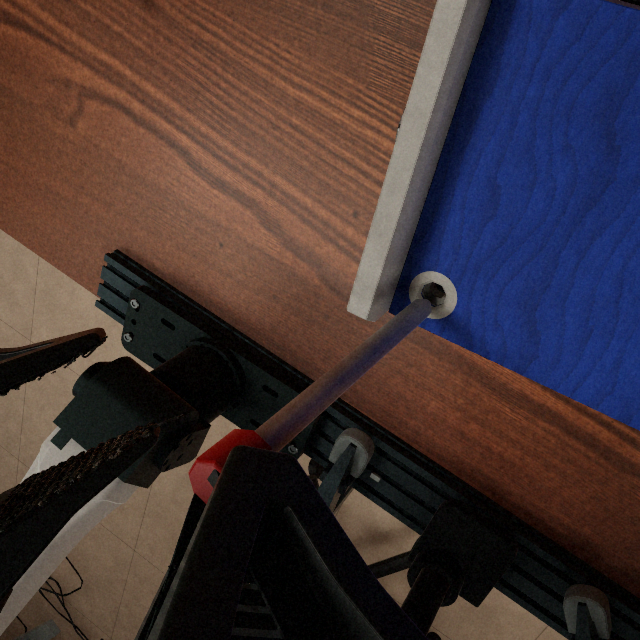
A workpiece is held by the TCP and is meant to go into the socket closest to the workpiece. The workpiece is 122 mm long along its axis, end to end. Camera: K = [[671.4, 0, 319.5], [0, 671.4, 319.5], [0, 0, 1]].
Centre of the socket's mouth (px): (432, 295)

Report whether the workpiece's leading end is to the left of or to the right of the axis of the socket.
Left

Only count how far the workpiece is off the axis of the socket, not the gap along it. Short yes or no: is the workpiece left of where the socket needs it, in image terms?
Yes
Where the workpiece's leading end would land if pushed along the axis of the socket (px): (429, 301)
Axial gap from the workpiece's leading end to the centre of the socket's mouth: 3 mm
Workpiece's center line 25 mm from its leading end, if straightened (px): (400, 329)
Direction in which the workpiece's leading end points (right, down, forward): [0.50, -0.34, 0.80]

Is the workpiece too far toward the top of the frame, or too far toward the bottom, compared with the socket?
Too far toward the bottom

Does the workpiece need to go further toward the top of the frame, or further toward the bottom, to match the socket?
Further toward the top

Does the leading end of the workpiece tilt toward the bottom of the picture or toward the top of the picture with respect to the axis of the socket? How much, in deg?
Down, 1 deg

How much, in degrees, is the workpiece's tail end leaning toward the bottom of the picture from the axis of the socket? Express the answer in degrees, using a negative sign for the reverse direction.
-1
